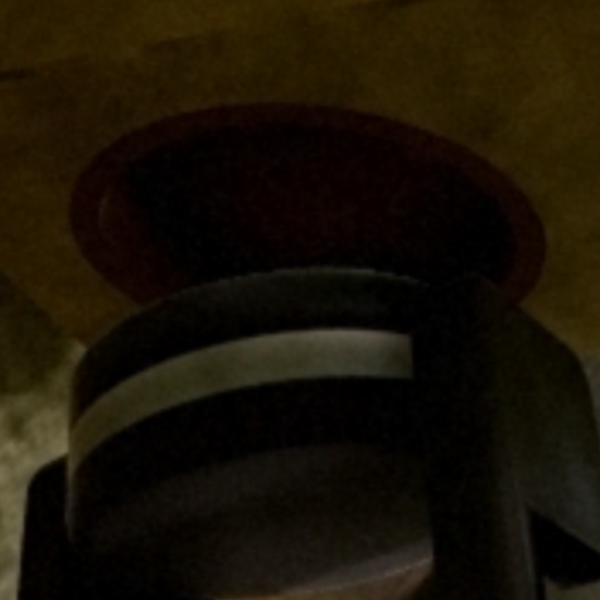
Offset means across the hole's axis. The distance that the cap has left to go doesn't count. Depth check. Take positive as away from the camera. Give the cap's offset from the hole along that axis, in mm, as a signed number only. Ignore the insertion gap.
+2
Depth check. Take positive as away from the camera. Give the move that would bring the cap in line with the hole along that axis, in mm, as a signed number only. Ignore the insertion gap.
-2
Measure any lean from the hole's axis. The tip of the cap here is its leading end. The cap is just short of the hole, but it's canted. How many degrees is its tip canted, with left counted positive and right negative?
+11.7°
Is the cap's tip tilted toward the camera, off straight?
No.
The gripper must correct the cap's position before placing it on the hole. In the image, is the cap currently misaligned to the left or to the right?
To the left
